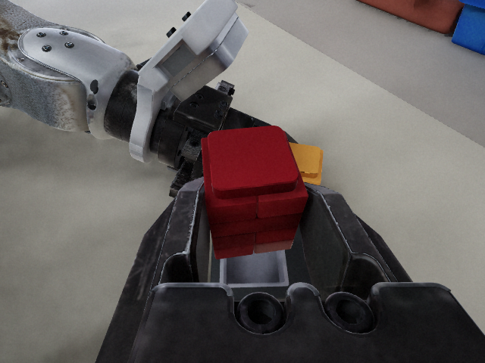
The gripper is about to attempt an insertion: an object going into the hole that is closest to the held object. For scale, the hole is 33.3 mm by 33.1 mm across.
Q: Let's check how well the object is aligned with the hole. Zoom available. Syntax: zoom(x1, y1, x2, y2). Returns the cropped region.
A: zoom(150, 80, 380, 310)
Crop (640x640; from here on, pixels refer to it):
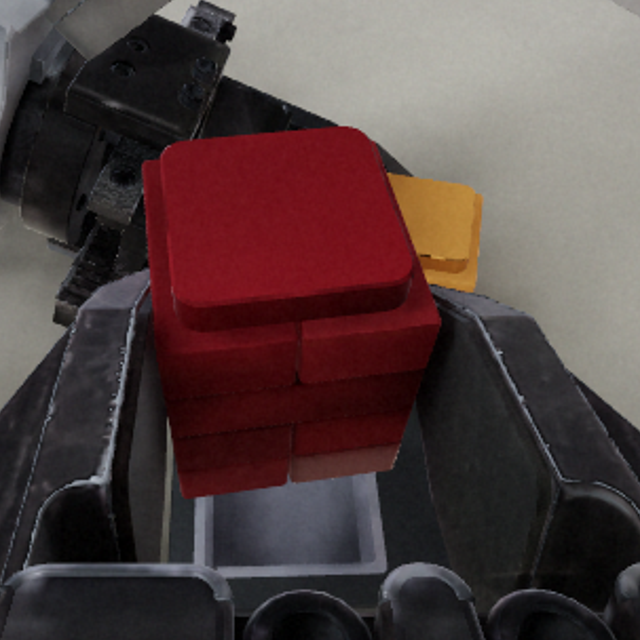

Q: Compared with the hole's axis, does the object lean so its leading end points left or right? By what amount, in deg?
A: 1° left

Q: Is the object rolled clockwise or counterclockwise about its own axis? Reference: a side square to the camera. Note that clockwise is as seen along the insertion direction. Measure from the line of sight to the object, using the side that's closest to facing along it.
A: Counterclockwise

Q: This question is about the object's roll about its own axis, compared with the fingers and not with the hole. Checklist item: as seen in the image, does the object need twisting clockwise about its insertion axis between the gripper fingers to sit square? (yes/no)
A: Yes

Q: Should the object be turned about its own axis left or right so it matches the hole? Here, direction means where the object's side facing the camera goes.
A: Left

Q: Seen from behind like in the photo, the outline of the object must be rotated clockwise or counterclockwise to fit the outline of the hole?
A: clockwise

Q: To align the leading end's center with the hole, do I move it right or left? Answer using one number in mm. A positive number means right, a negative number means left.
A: 3

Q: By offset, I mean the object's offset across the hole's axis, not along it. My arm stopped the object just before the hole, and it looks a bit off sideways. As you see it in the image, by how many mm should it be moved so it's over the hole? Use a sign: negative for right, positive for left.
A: -3 mm

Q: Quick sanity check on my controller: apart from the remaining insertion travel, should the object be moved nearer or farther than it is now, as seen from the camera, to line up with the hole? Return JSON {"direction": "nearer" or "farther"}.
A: {"direction": "farther"}

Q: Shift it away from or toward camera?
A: Away

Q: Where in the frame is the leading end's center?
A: [272, 394]

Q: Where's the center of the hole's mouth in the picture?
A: [286, 484]

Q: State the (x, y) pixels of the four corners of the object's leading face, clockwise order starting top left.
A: [166, 327], [347, 305], [394, 470], [182, 500]

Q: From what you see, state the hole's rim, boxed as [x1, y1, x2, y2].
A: [204, 411, 376, 567]

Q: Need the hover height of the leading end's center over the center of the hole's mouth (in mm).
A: 41

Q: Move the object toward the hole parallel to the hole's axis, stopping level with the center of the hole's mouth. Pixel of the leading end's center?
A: [273, 496]
